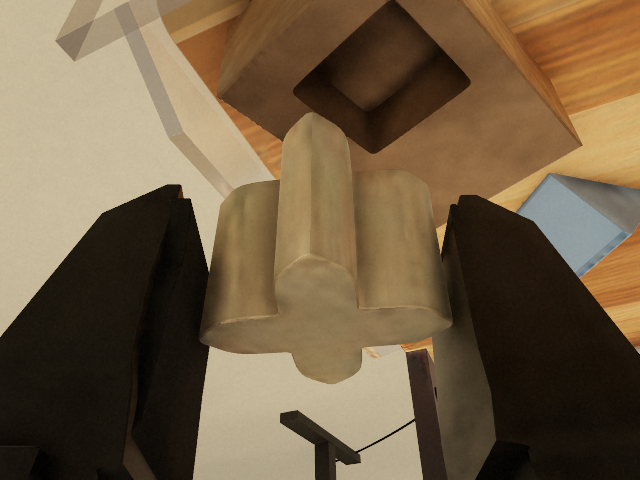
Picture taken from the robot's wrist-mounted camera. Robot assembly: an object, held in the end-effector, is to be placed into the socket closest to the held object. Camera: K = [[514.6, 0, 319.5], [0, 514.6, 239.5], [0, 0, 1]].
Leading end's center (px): x=321, y=196
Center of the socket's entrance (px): x=381, y=87
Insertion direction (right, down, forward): [-0.03, -0.79, 0.61]
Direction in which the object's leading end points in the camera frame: [0.00, -0.78, 0.63]
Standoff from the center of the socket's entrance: 28.6 mm
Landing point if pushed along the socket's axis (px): x=317, y=87

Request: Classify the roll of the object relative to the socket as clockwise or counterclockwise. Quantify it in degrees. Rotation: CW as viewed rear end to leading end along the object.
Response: Counterclockwise, 5.8°

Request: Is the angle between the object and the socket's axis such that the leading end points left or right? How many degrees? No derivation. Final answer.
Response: Right, 1.3°

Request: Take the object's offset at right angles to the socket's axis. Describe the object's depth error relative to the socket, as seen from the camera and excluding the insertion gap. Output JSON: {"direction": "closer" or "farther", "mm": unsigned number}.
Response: {"direction": "closer", "mm": 1.8}

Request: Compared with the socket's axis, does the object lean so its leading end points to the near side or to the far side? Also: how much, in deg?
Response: Far side, 1.1°
